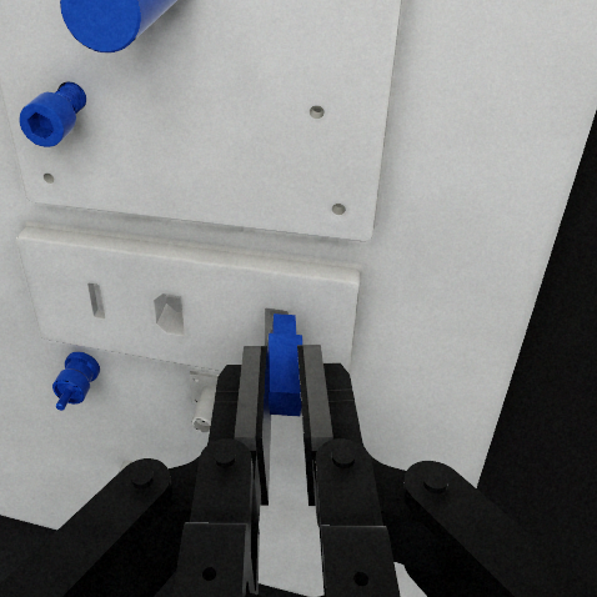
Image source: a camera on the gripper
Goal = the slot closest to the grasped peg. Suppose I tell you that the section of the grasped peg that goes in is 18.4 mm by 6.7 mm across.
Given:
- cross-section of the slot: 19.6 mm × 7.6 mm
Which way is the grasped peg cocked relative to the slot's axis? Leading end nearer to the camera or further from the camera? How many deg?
1° further
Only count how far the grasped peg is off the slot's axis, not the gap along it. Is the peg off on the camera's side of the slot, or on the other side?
the camera's side
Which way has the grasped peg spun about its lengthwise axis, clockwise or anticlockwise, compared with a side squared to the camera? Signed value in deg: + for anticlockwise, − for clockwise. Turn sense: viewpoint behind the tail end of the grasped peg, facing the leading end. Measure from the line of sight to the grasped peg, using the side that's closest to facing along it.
-5
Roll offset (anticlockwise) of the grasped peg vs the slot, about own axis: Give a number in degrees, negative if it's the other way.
-2
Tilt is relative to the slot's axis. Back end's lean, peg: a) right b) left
a
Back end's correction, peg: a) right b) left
b
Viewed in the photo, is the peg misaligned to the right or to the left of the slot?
Right
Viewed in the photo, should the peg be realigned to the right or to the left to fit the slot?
Left
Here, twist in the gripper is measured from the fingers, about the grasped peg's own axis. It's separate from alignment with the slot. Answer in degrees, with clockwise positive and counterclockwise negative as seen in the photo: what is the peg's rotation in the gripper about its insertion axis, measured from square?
+7°
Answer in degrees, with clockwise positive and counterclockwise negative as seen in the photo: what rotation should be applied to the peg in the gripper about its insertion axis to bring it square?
-7°
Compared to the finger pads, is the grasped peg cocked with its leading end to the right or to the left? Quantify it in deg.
0°
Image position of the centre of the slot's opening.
(275, 331)
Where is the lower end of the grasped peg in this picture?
(282, 335)
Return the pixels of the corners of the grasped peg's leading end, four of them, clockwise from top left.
(273, 313), (295, 315), (291, 357), (270, 355)
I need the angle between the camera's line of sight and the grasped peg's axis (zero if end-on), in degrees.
46
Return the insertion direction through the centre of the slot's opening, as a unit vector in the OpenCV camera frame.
[0.26, -0.51, 0.82]
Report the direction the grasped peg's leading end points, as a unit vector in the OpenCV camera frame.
[0.09, -0.52, 0.85]
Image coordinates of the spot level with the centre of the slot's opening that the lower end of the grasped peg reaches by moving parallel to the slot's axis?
(286, 319)
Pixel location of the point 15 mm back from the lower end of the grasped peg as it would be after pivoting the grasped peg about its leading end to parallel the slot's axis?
(275, 372)
